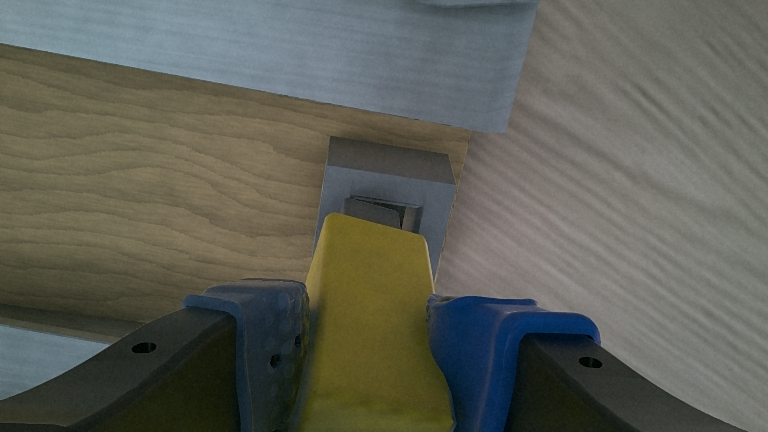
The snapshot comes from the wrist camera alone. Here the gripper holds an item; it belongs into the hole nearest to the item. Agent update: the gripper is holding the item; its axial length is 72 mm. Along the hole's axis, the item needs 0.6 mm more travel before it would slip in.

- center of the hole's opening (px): [380, 233]
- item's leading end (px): [363, 223]
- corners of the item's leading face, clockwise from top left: [346, 194], [395, 207], [380, 250], [333, 238]
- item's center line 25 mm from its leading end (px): [364, 282]
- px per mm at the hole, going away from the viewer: 4.1
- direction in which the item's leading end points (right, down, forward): [-0.03, -0.43, 0.90]
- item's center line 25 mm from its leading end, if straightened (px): [363, 282]
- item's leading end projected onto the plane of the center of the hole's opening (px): [363, 221]

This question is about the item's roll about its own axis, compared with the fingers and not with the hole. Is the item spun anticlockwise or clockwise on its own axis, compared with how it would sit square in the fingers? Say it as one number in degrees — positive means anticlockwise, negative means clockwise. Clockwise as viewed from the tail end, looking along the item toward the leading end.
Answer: -14

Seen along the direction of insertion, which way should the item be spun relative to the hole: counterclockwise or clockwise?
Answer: It should be spun counterclockwise.

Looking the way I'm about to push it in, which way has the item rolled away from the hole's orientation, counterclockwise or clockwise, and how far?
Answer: Clockwise, 7°.

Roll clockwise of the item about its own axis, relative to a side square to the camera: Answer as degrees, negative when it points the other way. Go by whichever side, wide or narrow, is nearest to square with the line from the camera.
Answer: 17

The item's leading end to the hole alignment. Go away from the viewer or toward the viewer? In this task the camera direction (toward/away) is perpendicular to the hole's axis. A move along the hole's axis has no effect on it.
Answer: away

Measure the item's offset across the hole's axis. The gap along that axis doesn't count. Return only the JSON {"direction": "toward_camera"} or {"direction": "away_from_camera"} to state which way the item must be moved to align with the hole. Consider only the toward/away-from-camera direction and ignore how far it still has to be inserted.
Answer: {"direction": "away_from_camera"}

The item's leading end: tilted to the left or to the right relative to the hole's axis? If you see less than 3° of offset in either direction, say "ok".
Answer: ok
